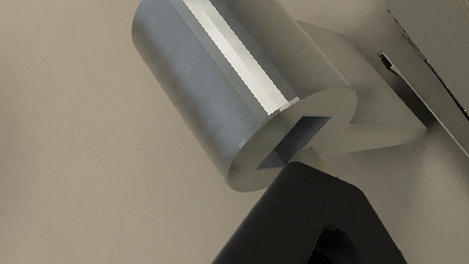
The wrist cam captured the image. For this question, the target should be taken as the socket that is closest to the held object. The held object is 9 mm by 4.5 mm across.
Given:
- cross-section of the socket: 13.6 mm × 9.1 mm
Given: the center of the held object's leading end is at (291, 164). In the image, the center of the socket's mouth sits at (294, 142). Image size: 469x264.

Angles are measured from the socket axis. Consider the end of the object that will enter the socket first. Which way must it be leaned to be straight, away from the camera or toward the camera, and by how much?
Away from the camera, 4°
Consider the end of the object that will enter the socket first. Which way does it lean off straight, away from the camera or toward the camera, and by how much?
Toward the camera, 4°
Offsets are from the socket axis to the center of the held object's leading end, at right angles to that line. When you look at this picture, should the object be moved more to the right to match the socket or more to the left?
right
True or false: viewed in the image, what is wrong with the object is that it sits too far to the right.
False
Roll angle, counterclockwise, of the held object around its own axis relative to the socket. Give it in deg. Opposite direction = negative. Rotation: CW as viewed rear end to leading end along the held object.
11
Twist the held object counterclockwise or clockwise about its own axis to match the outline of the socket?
Clockwise
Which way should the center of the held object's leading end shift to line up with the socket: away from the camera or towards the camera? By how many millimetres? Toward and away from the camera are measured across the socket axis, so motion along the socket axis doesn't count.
3.5 mm towards
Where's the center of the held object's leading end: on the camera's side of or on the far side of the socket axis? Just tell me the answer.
Far side
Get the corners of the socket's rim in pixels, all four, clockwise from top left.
(302, 116), (331, 116), (286, 166), (256, 169)
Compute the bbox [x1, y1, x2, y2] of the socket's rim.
[256, 116, 331, 169]
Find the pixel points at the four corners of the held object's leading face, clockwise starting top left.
(295, 151), (311, 146), (287, 176), (271, 183)
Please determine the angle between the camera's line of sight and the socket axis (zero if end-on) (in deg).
68
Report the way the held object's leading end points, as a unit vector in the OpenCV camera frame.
[-0.60, -0.73, 0.33]
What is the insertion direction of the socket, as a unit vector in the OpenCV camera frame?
[-0.54, -0.74, 0.40]
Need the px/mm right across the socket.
5.6
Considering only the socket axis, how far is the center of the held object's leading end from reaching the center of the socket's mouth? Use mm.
1.8 mm
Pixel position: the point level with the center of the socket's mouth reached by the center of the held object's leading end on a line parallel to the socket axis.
(286, 157)
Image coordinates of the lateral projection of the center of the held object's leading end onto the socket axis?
(299, 150)
